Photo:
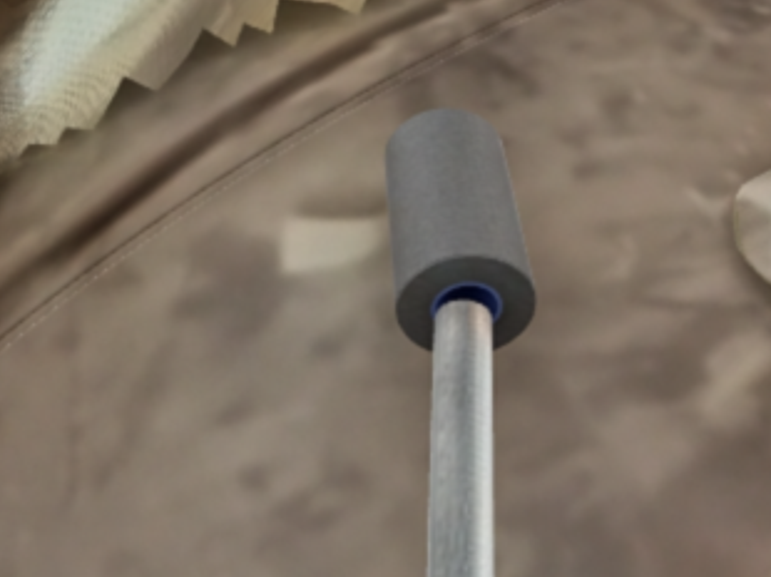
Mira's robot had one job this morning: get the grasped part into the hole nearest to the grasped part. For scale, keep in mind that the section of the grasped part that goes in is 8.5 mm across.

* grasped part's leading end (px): (463, 315)
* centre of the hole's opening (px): (466, 308)
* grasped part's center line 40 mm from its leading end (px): (459, 549)
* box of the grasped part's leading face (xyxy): [434, 295, 491, 334]
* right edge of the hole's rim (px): (498, 304)
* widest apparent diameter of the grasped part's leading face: 57 px
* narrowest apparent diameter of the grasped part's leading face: 38 px
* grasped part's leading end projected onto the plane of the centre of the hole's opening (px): (462, 307)
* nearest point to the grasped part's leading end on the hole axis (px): (467, 316)
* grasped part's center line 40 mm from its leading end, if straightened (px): (494, 539)

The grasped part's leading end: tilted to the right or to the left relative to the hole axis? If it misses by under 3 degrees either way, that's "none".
right

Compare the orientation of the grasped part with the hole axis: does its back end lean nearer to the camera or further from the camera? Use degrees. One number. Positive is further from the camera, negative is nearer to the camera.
2

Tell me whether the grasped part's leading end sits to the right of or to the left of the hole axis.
left
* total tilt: 7 degrees
